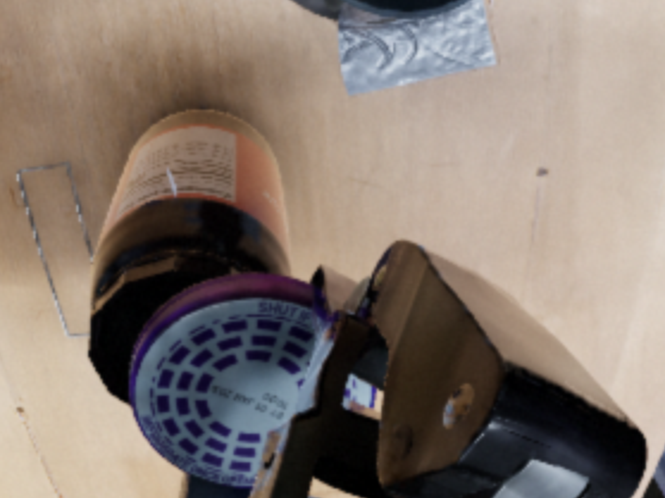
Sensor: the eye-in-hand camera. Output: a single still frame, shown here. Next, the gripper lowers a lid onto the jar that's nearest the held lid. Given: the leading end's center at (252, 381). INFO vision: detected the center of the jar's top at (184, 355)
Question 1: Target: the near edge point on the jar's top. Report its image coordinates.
(185, 269)
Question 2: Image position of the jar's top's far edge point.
(185, 425)
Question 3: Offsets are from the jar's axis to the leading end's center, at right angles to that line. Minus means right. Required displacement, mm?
19.7 mm
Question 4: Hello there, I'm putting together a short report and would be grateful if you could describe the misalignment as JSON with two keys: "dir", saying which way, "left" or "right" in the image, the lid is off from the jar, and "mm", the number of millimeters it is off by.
{"dir": "right", "mm": 19.7}
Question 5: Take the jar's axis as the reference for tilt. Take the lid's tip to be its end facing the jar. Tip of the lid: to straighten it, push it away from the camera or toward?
Toward
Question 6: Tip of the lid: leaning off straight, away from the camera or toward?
Away
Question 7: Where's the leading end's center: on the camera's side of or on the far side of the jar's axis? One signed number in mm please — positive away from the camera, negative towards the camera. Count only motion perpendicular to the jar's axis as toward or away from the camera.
-7.1
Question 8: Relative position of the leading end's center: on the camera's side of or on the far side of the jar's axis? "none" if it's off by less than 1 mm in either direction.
camera's side
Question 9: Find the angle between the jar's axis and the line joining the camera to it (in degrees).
40°
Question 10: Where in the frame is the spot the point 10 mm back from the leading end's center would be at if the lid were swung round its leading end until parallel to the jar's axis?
(253, 406)
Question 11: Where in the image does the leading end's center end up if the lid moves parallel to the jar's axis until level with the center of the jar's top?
(251, 339)
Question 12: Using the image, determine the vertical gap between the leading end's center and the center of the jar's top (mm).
18.7 mm
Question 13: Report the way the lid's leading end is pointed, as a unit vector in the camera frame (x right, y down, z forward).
[-0.04, -0.44, 0.90]
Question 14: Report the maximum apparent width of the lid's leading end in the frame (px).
244 px
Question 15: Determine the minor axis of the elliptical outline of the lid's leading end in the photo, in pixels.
197 px
